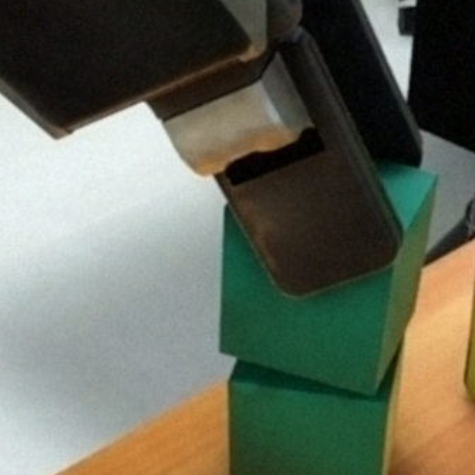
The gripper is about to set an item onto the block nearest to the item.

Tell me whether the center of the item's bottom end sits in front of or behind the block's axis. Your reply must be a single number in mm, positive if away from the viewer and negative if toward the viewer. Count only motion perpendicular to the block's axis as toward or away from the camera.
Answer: +0.5

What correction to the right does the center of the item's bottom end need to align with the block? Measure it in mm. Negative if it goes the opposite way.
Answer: +0.3

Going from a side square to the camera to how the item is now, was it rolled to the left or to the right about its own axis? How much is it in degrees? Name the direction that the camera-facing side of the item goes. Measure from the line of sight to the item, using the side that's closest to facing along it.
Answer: left, 15°

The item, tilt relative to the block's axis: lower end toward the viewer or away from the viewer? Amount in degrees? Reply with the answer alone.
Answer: away, 2°

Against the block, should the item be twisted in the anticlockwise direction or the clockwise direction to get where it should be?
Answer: anticlockwise

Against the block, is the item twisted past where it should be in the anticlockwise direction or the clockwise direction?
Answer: clockwise

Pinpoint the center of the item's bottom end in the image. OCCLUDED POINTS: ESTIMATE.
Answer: (320,331)

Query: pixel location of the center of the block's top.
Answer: (321,347)

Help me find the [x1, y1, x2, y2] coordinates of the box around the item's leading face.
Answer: [217, 273, 415, 397]

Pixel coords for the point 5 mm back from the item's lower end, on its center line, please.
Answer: (323,309)

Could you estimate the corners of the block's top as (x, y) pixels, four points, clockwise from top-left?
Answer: (260,296), (408,316), (389,404), (225,381)

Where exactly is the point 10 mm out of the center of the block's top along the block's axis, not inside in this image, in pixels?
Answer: (323,301)

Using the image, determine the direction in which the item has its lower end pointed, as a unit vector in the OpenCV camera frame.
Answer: [-0.14, 0.73, 0.67]

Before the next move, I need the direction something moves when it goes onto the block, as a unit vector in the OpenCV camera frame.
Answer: [-0.08, 0.76, 0.65]

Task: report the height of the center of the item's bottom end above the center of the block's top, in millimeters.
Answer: 3.2 mm

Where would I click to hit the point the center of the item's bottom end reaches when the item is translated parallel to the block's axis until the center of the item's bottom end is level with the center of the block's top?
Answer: (320,346)
